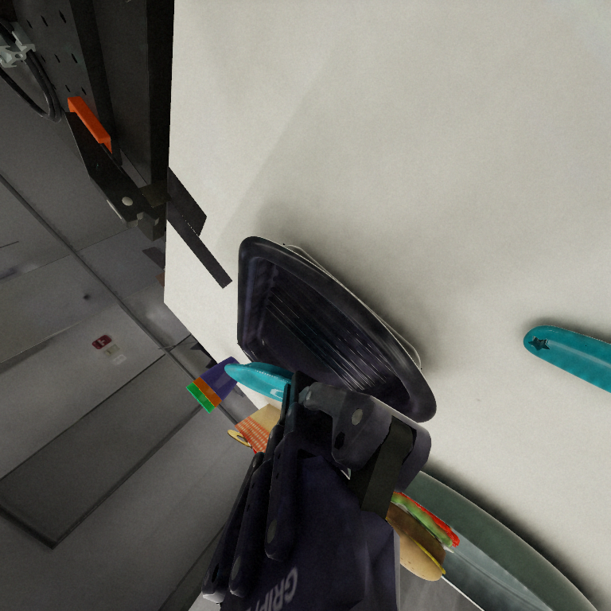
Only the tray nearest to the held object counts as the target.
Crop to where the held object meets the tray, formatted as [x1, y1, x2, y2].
[180, 160, 550, 530]
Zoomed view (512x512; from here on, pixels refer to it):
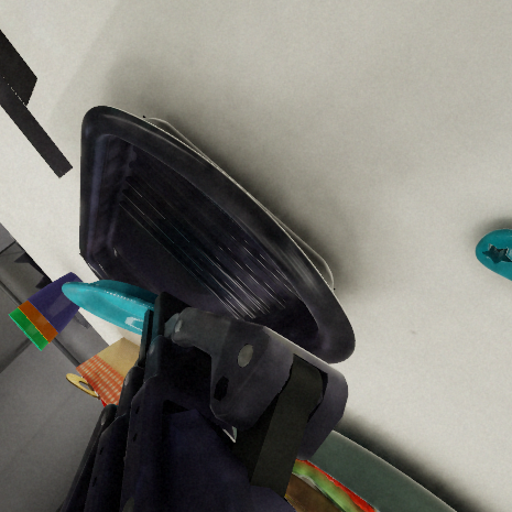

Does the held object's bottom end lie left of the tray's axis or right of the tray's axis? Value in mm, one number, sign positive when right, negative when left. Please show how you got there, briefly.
Leading end at (141, 302), tray at (156, 284)
Gap along the axis ≈ 14.7 mm
Pushed straight in, it lands at (156, 286)
Its miss has a component of 1.2 px right
Scale that way ≈ 1.5 px/mm
Offset = 1.2 / 1.5 = 0.8 mm
So: 0.8

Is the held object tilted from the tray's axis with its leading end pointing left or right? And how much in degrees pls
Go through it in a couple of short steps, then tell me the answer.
Leading end at (141, 302)
10 mm back along its center line: (135, 317)
If it were straight, that would be at (130, 314)
The difference has a component of 5.9 px right
At about 1.59 px/mm, that's 5.9 / 1.59 = 3.7 mm
Its tail end leans asin(3.7 / 10) = 22° that way, so its leading end points left
So: left, 22°
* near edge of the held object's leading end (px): (151, 290)
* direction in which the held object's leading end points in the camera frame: [0.32, -0.79, 0.52]
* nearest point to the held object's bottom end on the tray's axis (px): (140, 301)
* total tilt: 22°
